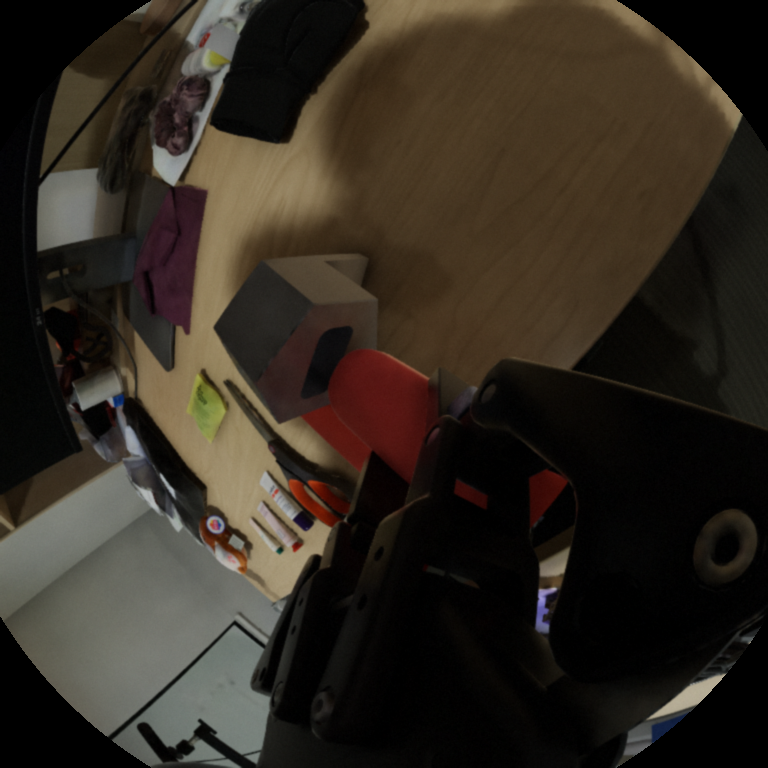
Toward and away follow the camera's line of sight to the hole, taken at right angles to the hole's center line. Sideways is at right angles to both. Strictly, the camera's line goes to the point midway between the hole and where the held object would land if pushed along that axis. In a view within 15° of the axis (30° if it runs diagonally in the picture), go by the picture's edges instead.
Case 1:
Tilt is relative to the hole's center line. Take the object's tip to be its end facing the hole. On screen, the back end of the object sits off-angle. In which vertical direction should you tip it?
Down
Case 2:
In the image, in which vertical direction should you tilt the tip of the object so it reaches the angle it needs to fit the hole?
Up
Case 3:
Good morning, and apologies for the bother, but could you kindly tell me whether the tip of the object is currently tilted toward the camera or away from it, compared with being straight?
Away
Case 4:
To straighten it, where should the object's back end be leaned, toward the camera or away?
It should be leaned away from the camera.
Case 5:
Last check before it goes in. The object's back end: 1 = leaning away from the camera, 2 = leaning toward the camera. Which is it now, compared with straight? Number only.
2
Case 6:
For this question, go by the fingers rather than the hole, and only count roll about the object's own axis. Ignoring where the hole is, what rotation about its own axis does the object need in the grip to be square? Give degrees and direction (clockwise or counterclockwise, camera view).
11.4° counterclockwise
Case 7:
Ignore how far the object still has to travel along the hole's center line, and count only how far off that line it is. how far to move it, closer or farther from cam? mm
closer, 10.0 mm
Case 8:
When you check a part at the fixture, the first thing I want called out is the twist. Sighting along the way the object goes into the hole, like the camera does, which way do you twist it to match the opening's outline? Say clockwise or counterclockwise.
counterclockwise
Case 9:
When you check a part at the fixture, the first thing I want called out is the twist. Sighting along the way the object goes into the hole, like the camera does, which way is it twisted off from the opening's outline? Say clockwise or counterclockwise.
clockwise
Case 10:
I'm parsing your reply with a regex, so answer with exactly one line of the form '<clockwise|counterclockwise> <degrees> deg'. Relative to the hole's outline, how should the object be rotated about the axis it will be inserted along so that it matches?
counterclockwise 20.1 deg
